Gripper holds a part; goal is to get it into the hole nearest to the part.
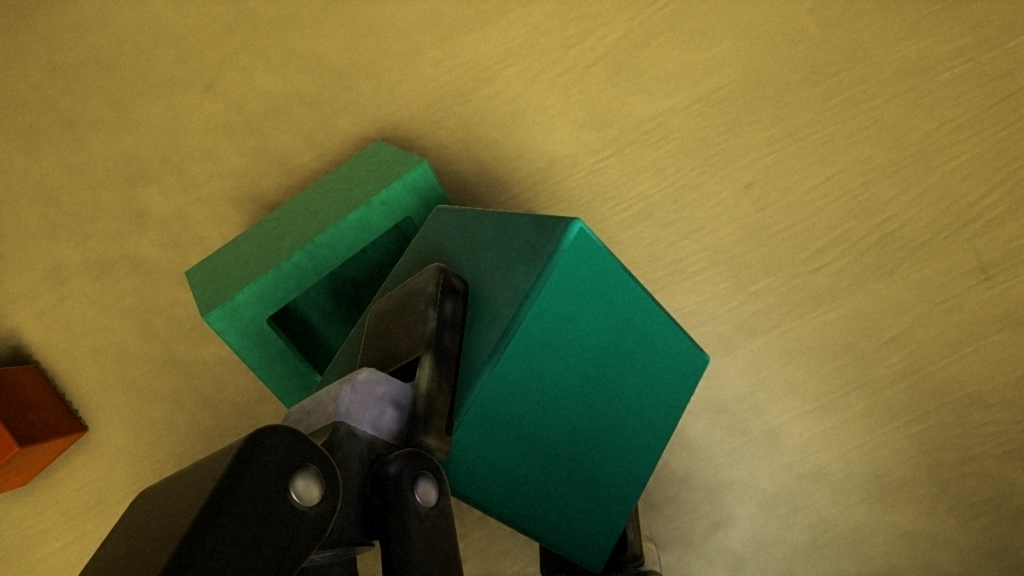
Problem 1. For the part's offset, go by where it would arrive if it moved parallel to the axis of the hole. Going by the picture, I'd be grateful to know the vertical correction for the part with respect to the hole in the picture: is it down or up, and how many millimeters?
Down, 16 mm
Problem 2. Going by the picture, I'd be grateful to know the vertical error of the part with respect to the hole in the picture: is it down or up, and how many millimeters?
Up, 16 mm
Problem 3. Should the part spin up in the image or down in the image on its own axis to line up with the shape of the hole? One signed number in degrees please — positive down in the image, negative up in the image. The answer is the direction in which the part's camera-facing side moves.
-16
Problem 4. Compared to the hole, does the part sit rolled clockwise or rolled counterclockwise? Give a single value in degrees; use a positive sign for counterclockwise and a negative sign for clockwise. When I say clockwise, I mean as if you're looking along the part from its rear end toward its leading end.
+16
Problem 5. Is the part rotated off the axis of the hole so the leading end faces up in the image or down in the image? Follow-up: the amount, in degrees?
down, 9 degrees
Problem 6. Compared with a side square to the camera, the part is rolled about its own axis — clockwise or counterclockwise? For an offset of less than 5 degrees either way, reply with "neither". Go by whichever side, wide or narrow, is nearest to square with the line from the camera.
clockwise
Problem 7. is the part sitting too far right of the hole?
no
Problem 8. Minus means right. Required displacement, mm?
-1 mm
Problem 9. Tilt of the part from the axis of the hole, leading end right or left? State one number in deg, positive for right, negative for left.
-6
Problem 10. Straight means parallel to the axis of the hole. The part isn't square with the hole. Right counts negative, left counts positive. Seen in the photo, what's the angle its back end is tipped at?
-6°
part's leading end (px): (452,349)
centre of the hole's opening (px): (385,327)
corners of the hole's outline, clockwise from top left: (263,319), (409,213), (484,334), (362,432)
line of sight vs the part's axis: 34 degrees
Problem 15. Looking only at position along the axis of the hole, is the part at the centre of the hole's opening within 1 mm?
no
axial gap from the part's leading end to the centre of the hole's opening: 52 mm
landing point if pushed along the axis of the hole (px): (377,282)
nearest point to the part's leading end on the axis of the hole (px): (458,404)
